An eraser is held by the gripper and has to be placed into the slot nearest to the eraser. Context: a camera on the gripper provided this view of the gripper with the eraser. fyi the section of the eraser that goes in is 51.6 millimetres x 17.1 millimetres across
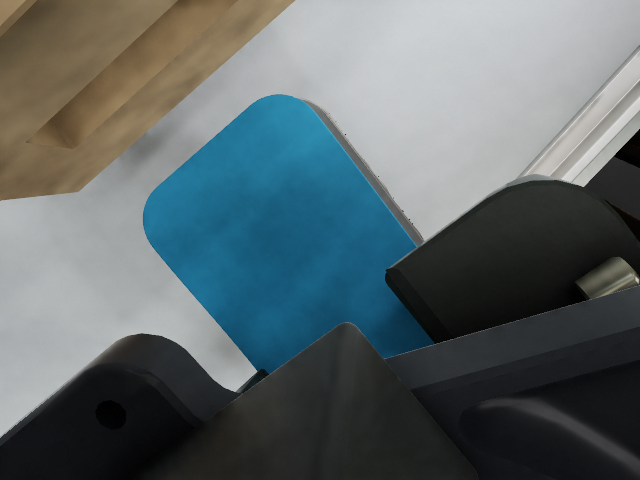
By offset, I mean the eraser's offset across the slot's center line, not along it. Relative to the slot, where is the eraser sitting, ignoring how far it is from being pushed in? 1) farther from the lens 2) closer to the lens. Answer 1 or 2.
1
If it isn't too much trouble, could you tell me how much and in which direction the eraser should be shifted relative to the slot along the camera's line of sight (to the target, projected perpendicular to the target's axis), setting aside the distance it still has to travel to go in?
7.4 mm toward the camera
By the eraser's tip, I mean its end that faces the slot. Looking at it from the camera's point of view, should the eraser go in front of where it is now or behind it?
front
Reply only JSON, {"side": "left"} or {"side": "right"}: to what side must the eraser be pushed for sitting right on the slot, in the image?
{"side": "left"}
